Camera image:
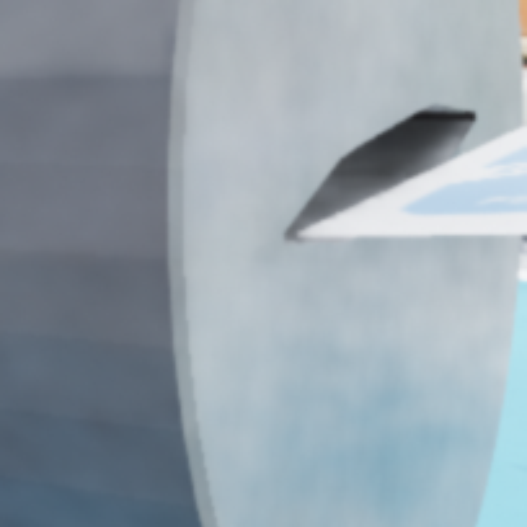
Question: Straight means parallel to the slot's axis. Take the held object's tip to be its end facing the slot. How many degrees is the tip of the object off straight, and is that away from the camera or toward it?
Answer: 7.7°, away from the camera
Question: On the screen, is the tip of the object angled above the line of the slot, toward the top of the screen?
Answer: No
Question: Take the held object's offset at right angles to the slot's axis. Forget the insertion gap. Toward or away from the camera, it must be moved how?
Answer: Away from the camera
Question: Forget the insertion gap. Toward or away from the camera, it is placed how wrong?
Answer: Too much toward the camera
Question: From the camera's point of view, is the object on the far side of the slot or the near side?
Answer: The near side
